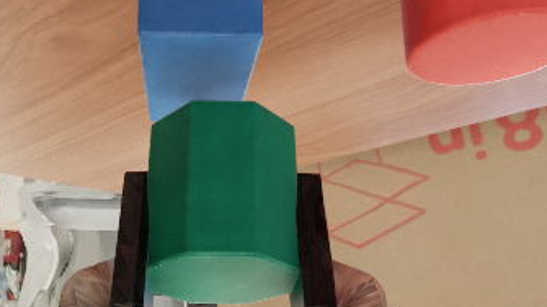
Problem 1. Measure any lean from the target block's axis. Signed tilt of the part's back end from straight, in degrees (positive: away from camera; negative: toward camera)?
-14°
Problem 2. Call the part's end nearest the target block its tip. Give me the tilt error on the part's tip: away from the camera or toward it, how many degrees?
Away from the camera, 14°
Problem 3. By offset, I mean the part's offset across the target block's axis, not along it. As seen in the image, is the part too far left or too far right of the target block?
Too far right
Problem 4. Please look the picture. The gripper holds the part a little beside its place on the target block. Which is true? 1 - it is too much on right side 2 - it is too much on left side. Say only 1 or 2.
1
